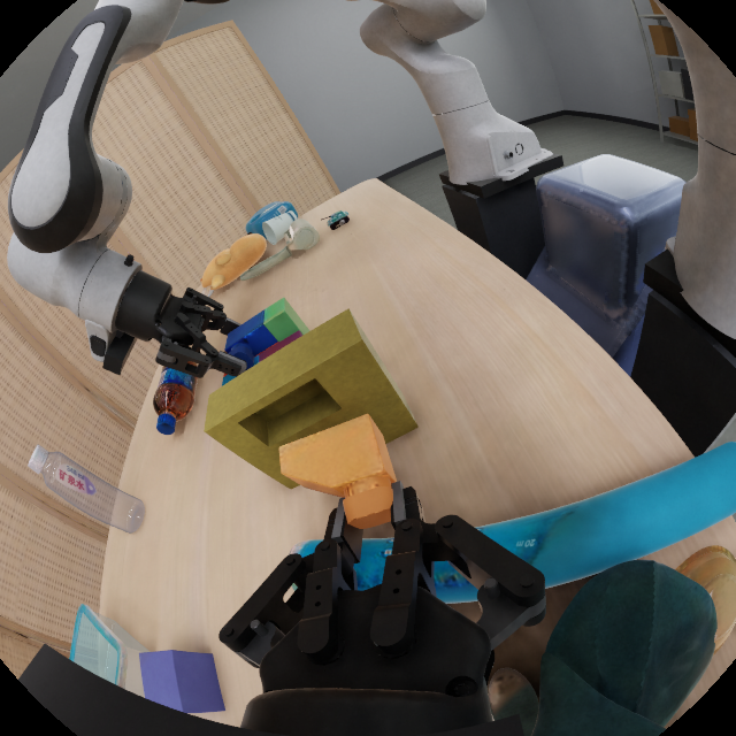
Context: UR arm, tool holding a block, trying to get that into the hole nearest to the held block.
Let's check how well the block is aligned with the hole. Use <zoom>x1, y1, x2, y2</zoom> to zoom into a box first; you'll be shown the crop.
<zoom>210, 310, 480, 580</zoom>
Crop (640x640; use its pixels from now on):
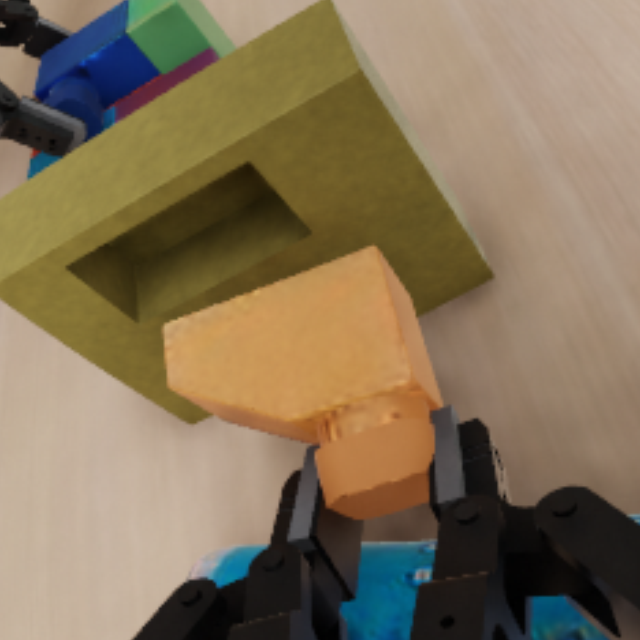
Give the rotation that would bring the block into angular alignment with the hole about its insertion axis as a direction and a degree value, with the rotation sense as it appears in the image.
anticlockwise 6 deg
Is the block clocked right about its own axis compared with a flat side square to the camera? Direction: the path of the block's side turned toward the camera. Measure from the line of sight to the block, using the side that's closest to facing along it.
No
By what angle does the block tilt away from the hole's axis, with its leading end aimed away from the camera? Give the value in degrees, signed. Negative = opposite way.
-8
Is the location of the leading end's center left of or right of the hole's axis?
Right
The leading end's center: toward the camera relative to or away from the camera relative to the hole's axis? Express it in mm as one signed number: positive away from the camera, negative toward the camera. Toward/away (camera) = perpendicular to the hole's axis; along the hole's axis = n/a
0.7
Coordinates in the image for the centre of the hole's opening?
(188, 251)
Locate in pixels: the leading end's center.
(288, 310)
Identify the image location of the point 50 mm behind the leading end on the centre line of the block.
(326, 486)
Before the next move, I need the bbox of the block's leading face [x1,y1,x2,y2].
[160, 242, 410, 365]
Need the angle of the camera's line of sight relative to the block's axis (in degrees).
60°
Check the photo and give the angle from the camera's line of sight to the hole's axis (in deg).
47°
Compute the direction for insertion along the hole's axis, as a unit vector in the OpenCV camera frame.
[-0.25, -0.62, 0.75]
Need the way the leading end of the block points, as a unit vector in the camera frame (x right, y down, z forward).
[-0.23, -0.72, 0.65]
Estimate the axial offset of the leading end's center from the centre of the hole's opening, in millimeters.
26.6 mm
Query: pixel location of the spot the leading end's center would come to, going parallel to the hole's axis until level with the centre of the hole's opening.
(272, 239)
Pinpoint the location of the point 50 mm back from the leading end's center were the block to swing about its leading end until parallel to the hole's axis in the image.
(328, 475)
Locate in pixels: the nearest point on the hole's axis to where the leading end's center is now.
(196, 323)
